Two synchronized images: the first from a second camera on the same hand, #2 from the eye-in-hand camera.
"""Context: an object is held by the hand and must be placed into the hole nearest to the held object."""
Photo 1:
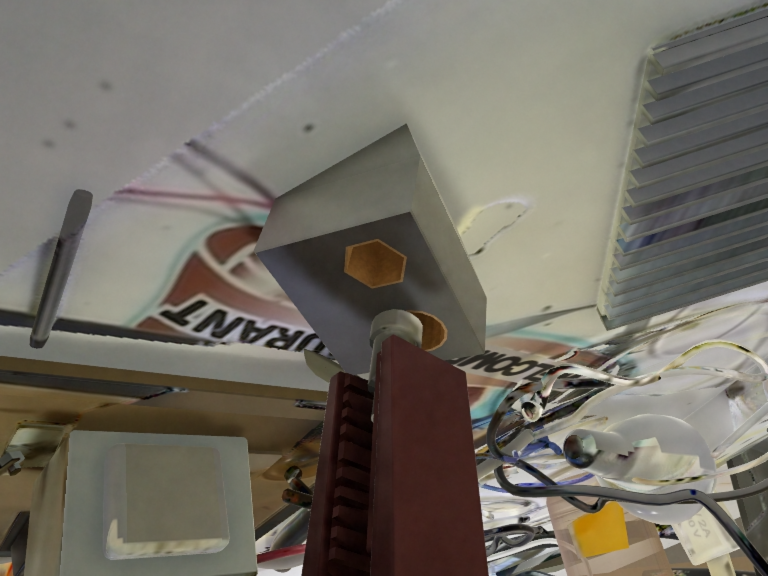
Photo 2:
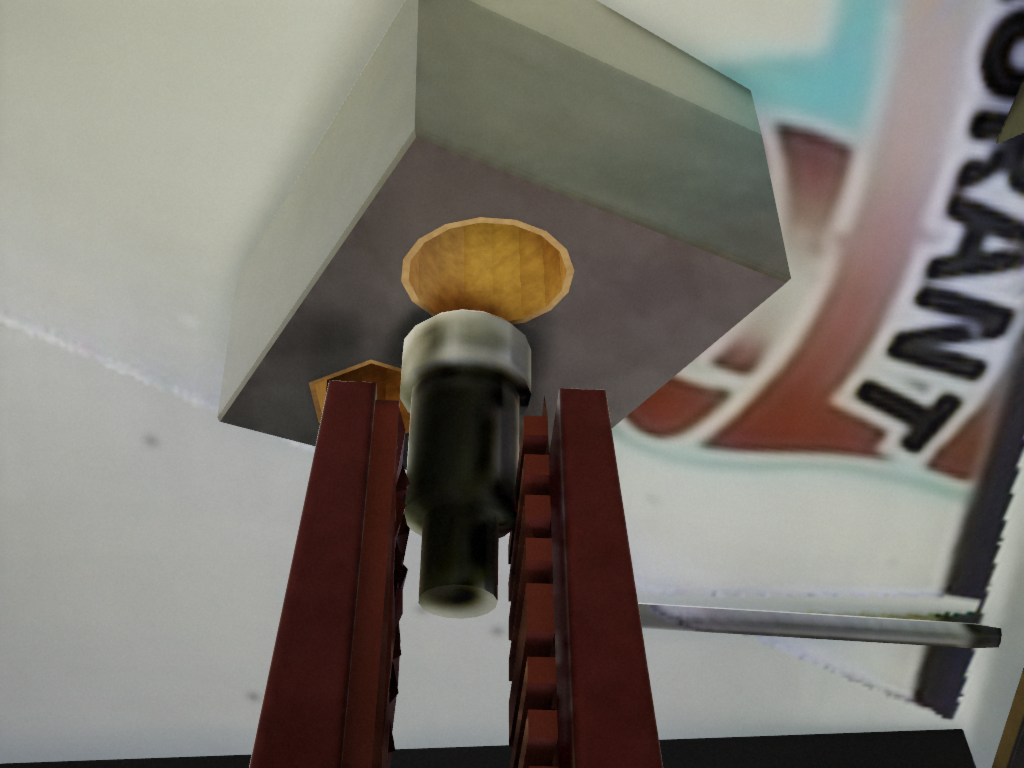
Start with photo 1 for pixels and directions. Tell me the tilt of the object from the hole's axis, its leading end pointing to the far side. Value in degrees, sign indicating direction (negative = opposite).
1

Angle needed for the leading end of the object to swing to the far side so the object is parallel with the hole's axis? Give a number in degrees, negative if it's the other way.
-1

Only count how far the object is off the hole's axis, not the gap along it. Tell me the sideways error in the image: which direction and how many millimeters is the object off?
Left, 4.8 mm

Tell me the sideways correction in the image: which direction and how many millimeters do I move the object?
Right, 4.8 mm

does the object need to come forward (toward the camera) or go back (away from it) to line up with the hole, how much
back, 5.5 mm

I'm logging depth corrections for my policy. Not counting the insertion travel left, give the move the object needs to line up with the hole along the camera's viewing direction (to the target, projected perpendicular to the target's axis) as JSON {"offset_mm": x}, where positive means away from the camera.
{"offset_mm": 5.5}

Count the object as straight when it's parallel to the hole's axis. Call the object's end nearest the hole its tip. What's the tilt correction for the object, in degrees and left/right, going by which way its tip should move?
2° right

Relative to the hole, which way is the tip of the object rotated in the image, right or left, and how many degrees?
Left, 2 degrees

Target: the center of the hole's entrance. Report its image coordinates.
[415, 332]

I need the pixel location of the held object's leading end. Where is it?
[397, 323]

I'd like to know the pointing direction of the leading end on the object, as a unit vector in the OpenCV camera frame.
[0.10, -0.71, 0.70]

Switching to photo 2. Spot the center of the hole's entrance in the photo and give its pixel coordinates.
[487, 276]

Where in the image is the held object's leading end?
[467, 343]

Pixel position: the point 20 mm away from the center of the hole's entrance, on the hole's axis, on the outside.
[490, 455]

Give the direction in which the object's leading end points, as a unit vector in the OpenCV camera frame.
[0.01, -0.81, 0.58]

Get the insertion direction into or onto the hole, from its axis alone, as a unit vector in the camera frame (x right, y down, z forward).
[-0.03, -0.83, 0.56]

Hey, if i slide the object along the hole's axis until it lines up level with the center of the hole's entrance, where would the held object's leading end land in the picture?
[467, 320]

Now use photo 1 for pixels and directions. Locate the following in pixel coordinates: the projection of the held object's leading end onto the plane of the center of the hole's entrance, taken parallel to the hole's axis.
[398, 315]

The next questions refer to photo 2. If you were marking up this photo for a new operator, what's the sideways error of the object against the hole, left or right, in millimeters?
Left, 2.1 mm

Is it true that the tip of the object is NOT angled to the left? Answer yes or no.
yes

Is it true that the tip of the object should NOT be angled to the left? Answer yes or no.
no
